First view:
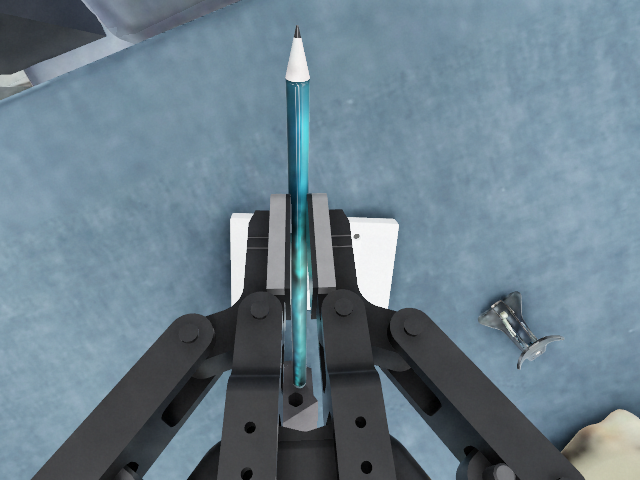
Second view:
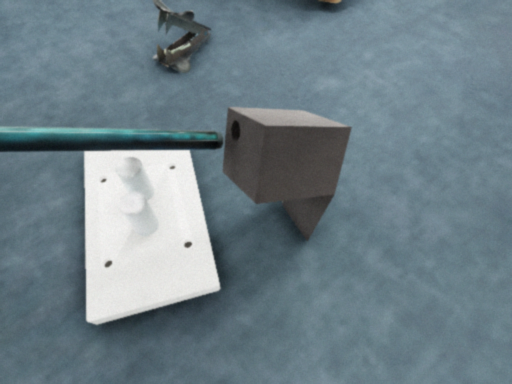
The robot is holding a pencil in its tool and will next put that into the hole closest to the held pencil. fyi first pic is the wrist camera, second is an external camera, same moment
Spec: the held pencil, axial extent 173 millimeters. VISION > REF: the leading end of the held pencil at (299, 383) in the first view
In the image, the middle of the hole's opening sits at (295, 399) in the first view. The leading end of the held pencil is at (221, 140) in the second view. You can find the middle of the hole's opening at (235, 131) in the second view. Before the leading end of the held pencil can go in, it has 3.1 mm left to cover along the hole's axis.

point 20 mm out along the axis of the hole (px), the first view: (295, 377)
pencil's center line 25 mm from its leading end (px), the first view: (299, 355)
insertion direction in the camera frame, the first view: [-0.03, 0.78, 0.63]
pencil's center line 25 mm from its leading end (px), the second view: (155, 140)
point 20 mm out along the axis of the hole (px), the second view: (182, 130)
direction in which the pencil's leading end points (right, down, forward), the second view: [0.87, -0.08, 0.49]
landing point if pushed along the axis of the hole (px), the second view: (228, 140)
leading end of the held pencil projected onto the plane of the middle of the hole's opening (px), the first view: (299, 386)
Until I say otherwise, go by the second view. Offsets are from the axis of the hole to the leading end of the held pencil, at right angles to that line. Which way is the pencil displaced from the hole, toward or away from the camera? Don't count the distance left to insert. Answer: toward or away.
away
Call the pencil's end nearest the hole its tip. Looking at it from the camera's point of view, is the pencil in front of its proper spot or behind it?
behind
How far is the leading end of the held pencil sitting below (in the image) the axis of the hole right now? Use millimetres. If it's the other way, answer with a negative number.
3.5
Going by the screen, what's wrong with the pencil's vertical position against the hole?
It's low
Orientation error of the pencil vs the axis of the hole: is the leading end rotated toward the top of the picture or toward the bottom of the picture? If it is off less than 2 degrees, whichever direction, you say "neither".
neither
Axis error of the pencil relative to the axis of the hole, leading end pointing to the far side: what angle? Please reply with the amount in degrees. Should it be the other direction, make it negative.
1
